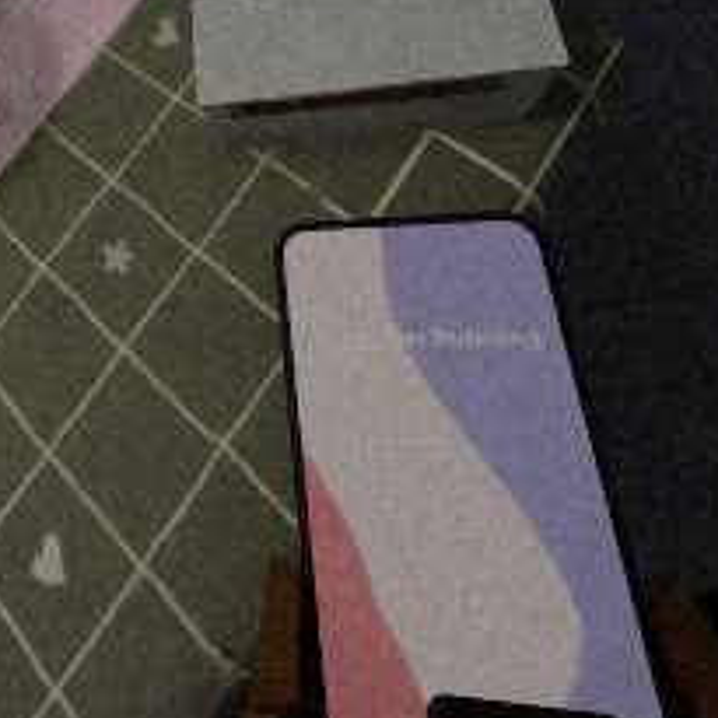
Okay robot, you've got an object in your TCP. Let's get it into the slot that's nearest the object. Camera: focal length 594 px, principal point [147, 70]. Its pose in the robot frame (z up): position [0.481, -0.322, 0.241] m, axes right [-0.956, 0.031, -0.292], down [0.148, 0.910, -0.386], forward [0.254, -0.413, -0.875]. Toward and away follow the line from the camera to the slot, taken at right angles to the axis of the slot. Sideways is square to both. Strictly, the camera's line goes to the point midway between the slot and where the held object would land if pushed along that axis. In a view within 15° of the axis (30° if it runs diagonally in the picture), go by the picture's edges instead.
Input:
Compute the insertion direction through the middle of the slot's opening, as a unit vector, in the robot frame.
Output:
[-0.02, -1.00, 0.00]

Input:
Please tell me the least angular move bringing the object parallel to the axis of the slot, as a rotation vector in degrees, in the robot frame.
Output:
[0, 0, 0]

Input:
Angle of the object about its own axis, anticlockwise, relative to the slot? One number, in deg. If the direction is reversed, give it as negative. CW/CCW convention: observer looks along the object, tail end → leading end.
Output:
+1

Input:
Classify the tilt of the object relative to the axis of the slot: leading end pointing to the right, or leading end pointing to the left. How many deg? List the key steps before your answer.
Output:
Leading end at [396, 217]
50 mm back along its center line: [431, 418]
If it were straight, that would be at [431, 418]
The difference has a component of 0.2 px to the left
At about 4.33 px/mm, that's 0.2 / 4.33 = 0.0 mm
Its tail end leans asin(0.0 / 50) = 0° that way
So: 0 degrees

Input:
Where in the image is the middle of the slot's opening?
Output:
[358, 99]

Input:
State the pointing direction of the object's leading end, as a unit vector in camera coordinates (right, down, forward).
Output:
[-0.01, -0.92, 0.40]

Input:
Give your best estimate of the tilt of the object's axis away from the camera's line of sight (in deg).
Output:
81 degrees

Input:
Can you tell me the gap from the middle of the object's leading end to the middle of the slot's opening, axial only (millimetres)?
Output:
40.5 mm

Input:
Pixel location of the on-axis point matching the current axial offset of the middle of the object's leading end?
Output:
[378, 223]

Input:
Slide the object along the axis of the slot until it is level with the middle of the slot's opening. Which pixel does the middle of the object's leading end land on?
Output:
[373, 86]
